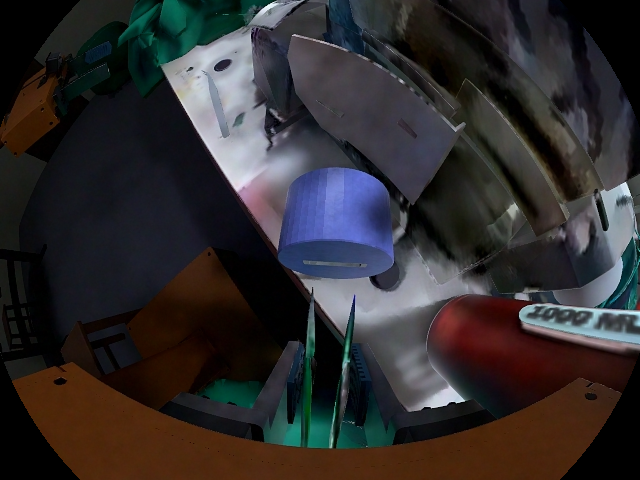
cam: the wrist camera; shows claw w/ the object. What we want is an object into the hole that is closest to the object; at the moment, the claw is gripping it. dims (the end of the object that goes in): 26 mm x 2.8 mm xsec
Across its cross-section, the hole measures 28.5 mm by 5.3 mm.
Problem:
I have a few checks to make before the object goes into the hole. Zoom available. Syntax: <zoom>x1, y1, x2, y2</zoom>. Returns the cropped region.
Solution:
<zoom>220, 220, 480, 480</zoom>
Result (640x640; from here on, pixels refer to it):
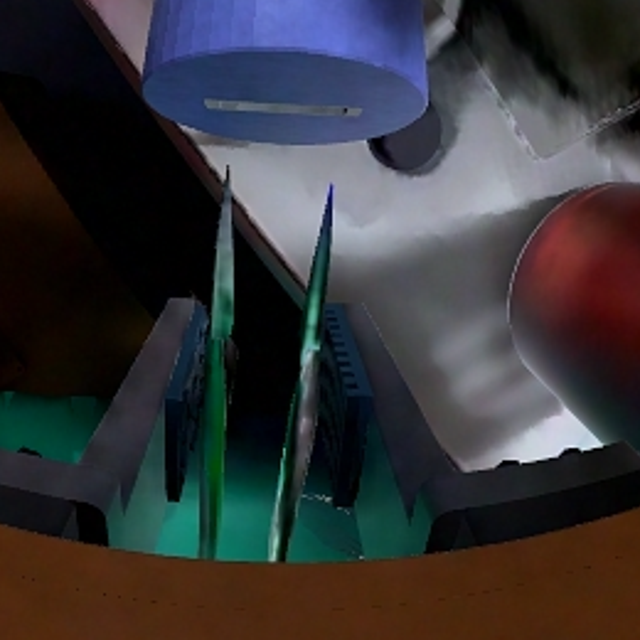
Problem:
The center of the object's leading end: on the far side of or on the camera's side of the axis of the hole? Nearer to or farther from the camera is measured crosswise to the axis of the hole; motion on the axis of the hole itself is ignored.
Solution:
Far side
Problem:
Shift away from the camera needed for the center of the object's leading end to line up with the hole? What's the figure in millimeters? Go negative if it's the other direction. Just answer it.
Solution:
-8
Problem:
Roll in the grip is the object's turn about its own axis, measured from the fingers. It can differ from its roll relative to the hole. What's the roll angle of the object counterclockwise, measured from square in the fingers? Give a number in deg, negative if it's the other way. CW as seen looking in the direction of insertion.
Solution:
-11
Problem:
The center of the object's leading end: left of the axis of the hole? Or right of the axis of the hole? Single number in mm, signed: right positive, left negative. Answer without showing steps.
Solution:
0
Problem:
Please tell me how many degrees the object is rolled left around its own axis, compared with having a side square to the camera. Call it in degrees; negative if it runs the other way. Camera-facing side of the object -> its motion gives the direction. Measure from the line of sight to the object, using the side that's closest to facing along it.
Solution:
-12
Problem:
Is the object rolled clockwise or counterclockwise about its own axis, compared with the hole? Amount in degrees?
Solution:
12° clockwise
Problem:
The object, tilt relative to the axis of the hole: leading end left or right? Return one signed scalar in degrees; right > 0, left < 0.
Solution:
1
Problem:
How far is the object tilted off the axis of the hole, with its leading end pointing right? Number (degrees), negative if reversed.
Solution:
1
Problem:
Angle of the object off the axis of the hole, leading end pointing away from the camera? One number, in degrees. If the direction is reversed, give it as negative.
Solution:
-1
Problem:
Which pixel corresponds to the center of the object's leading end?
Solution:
[281, 171]
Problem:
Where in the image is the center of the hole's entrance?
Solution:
[283, 108]
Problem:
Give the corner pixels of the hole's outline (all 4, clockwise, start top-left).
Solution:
[218, 101], [348, 108], [345, 115], [220, 108]
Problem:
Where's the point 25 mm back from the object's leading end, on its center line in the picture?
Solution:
[271, 279]
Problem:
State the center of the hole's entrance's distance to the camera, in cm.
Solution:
12.9 cm
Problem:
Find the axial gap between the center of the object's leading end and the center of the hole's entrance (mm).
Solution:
13
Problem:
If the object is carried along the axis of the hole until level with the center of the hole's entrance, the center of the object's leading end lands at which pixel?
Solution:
[284, 119]
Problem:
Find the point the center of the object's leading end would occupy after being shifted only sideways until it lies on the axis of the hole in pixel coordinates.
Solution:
[280, 163]
